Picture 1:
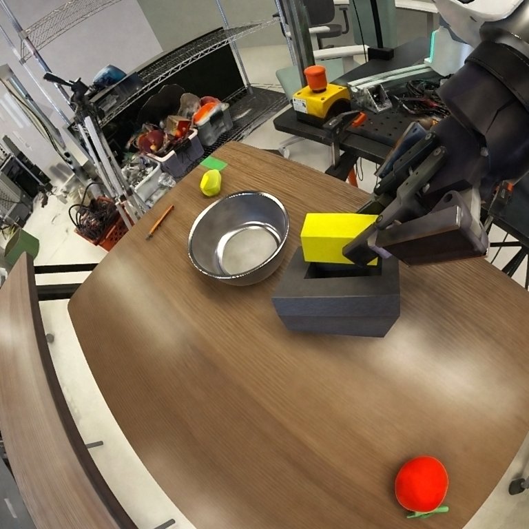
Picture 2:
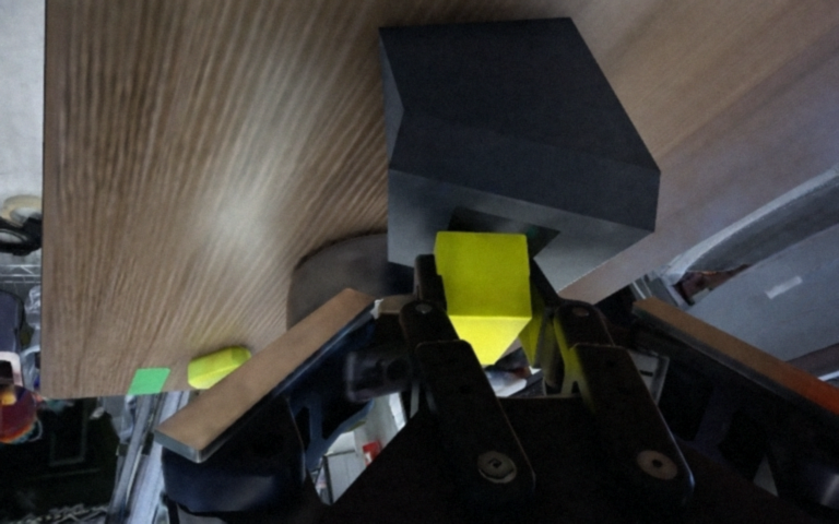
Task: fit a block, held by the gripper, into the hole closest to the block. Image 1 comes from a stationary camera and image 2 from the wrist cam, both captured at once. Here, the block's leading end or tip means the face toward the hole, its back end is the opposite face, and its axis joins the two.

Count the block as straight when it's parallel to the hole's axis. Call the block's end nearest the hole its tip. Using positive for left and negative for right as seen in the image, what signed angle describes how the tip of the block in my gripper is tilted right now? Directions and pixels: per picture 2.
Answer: 13°
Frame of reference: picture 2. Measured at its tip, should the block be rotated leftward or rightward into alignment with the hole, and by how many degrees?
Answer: Rightward, 13°
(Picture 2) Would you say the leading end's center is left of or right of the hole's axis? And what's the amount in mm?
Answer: 5.9 mm left
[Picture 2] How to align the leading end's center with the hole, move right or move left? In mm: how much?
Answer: 5.9 mm right
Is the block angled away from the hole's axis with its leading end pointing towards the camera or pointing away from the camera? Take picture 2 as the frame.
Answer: away
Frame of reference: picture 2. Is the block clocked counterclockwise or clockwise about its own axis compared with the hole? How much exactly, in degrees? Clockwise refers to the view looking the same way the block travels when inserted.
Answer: 1° counterclockwise
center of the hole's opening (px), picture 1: (344, 264)
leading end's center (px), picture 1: (342, 251)
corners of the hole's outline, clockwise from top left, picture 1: (313, 256), (382, 251), (381, 275), (303, 279)
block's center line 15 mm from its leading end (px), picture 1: (341, 238)
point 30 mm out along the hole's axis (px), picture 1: (337, 233)
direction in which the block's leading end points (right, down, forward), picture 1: [0.24, 0.68, 0.70]
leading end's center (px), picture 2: (468, 269)
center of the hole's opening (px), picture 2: (488, 247)
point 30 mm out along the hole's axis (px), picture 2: (473, 324)
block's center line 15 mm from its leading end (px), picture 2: (469, 306)
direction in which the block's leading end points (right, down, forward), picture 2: [0.00, -0.90, 0.43]
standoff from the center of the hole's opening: 9.9 mm
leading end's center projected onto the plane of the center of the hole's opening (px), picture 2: (473, 244)
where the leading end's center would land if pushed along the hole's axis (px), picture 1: (344, 261)
